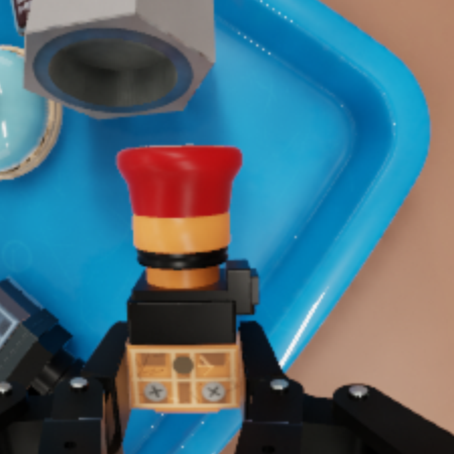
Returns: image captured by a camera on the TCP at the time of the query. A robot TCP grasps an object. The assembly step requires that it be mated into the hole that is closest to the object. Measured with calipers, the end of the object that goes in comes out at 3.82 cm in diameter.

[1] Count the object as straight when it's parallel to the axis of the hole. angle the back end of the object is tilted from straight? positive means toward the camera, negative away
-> -22°

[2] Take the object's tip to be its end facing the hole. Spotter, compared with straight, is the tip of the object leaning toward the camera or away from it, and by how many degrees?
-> Toward the camera, 22°

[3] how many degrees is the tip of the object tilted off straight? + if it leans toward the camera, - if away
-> +22°

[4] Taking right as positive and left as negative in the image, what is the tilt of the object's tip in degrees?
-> -3°

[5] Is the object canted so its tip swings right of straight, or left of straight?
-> Left

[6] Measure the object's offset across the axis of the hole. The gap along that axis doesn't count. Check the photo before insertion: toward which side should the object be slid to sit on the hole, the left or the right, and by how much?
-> The left, 22 mm

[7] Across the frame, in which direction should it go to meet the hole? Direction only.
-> left

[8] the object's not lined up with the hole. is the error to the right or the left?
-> to the right
